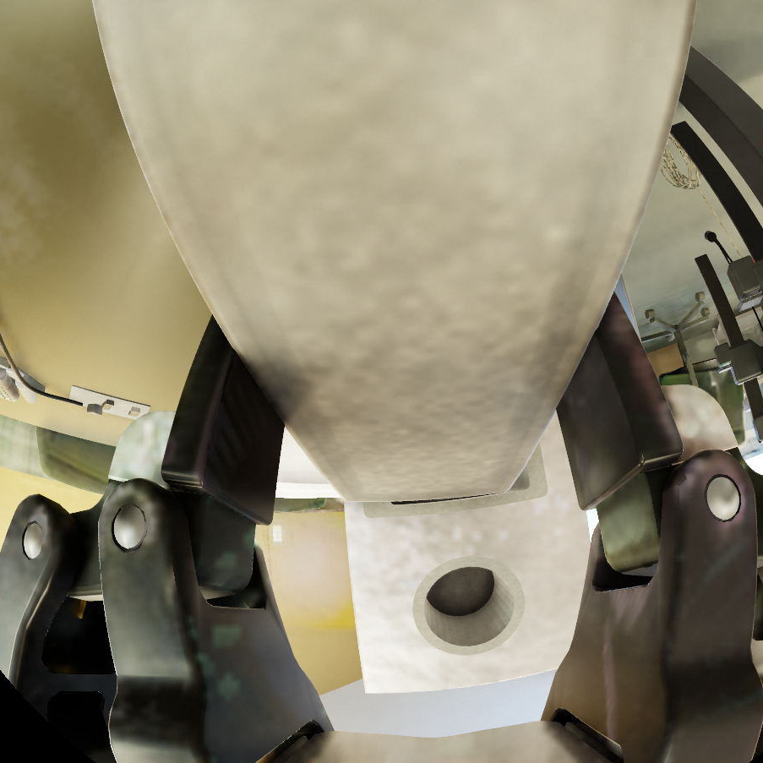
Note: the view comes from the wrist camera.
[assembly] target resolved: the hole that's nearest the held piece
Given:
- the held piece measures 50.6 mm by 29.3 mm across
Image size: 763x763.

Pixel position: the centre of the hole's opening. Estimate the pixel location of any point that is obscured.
(452, 457)
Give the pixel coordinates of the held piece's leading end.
(423, 456)
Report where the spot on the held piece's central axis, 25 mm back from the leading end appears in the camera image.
(421, 419)
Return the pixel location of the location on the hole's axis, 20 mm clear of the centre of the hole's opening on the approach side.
(458, 450)
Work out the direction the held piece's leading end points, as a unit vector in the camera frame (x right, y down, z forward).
[0.03, 0.65, 0.76]
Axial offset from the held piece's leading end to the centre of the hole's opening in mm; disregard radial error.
Can't tell exactly when looking along the axis: about 7 to 21 mm. A look from the side would help.
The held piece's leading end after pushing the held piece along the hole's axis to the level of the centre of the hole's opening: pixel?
(423, 461)
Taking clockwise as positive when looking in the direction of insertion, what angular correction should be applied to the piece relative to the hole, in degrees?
-2.0°
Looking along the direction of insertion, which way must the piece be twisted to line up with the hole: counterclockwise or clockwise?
counterclockwise
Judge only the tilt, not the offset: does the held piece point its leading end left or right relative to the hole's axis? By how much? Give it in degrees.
1.5° right
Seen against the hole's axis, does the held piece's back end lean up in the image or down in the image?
Up
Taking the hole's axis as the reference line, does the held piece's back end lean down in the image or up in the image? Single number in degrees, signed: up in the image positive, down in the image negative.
15.0
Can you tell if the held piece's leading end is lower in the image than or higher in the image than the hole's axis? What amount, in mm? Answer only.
1 mm lower
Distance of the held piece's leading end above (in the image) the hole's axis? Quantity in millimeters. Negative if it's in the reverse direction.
-1
